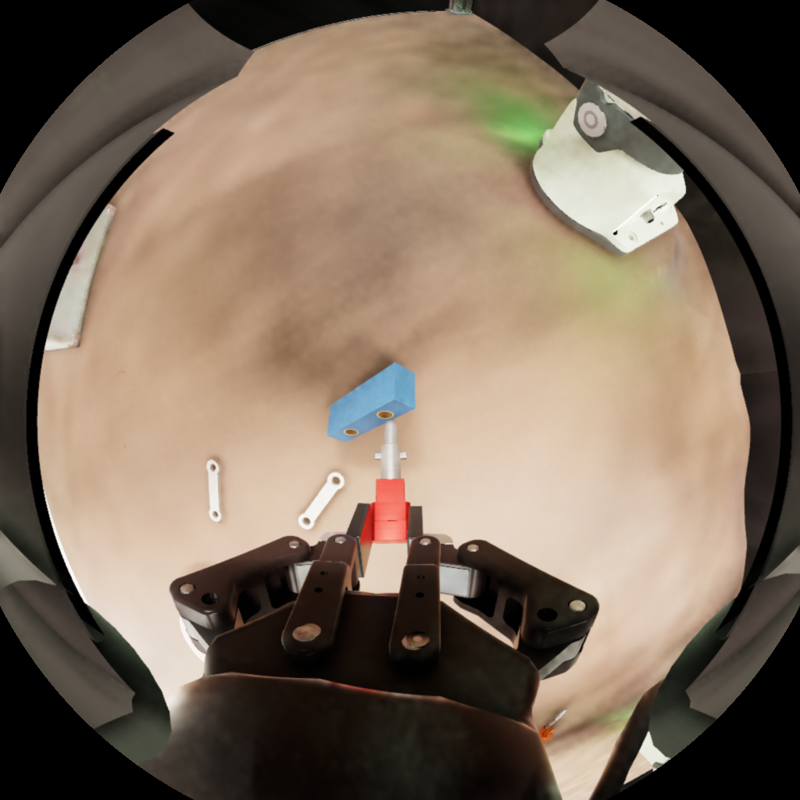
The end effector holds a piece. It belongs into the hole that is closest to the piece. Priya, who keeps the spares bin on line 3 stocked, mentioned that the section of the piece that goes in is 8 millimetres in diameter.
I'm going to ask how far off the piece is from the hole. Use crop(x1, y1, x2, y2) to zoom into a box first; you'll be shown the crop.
crop(340, 370, 440, 470)
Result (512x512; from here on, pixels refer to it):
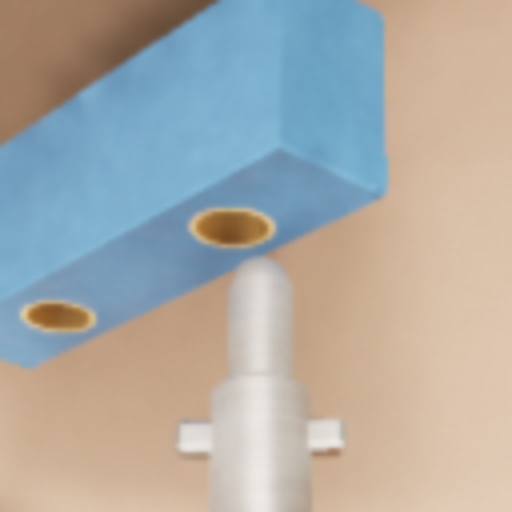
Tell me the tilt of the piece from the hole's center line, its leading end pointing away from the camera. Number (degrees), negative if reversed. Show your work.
If it were straight, the piece would be seen about 64° from end-on
It's seen about 59° from end-on
Its tail end leans 64 - 59 = 5° toward the camera, so its leading end points away from the camera
Final answer: 5
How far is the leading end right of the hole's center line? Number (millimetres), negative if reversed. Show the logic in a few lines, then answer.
Leading end at (260, 267), hole at (232, 227)
Gap along the axis ≈ 5.3 mm
Pushed straight in, it lands at (261, 230)
Its miss has a component of 29.4 px right
Scale that way ≈ 7.82 px/mm
Offset = 29.4 / 7.82 = 3.8 mm
Final answer: 3.8
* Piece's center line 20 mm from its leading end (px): (260, 409)
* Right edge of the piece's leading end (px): (286, 267)
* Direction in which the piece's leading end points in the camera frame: [-0.01, -0.82, 0.57]
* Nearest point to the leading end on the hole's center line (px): (231, 264)
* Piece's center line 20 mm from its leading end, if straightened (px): (258, 415)
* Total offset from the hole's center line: 3.8 mm
